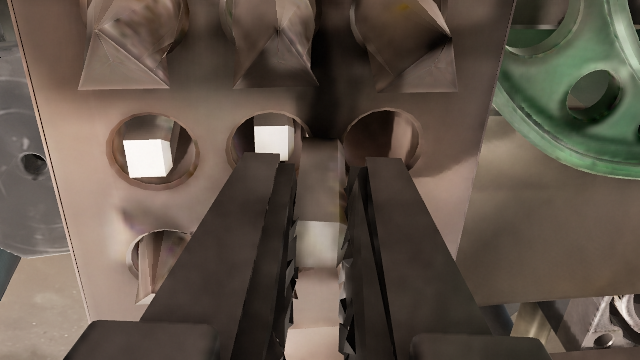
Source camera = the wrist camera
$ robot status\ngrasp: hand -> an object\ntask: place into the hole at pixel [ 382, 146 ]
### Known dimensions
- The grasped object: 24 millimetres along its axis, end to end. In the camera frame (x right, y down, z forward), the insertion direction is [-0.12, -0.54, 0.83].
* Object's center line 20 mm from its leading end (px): (319, 228)
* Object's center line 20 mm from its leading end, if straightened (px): (344, 242)
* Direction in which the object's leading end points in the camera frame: [0.02, -0.45, 0.89]
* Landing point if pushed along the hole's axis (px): (321, 149)
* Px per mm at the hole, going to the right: 6.6
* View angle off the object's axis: 24 degrees
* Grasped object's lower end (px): (322, 156)
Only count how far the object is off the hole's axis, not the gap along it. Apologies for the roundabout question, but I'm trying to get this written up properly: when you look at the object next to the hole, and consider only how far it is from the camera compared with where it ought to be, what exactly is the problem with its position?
It's too close to the camera
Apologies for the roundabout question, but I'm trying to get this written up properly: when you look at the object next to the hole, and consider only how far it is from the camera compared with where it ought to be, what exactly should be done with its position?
Move it farther from the camera
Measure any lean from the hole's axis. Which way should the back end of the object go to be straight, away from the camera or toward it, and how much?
Away from the camera, 9 degrees.
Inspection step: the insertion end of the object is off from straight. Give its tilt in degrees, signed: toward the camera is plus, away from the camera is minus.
-9°
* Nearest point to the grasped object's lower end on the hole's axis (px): (385, 154)
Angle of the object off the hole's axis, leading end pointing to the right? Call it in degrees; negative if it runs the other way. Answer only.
6
